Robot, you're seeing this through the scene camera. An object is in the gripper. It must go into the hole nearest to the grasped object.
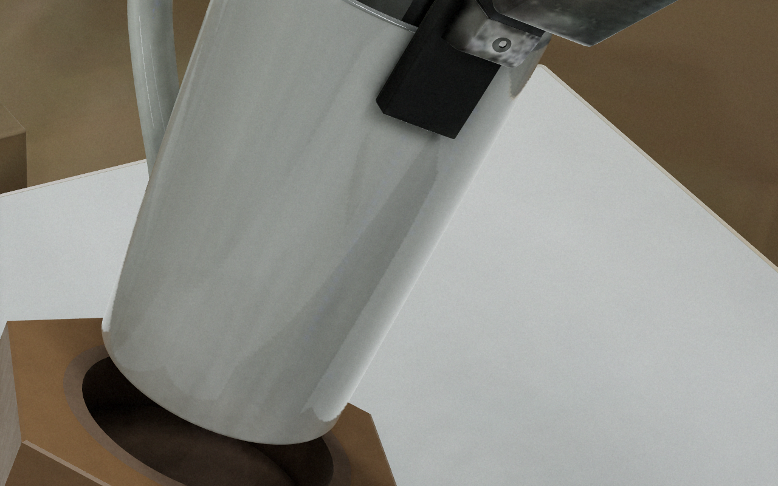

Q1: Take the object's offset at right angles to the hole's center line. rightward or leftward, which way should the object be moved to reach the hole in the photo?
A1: rightward

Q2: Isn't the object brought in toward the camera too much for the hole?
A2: No

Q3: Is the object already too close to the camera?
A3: No

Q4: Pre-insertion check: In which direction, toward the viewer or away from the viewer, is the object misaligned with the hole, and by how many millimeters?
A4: Away from the viewer, 6 mm

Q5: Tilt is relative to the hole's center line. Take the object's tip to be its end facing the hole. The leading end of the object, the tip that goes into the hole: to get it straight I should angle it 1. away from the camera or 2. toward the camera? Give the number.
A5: 2
